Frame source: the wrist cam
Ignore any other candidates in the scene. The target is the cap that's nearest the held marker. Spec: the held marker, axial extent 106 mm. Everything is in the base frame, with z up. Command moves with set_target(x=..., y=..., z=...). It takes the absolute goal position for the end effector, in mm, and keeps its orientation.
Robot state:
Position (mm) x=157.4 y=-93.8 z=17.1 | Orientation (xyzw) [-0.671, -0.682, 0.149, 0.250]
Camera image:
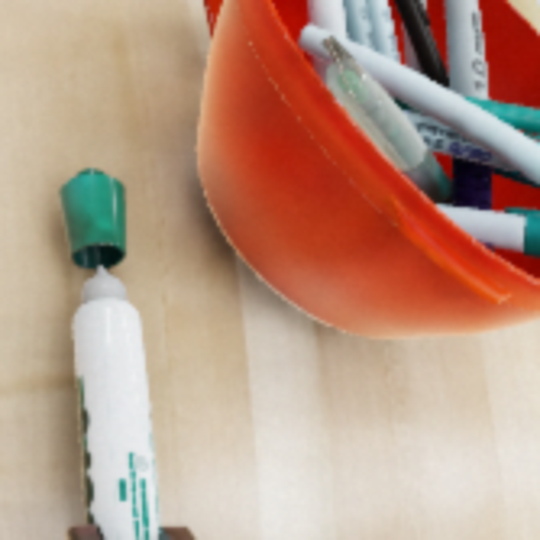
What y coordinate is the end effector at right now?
-93.8
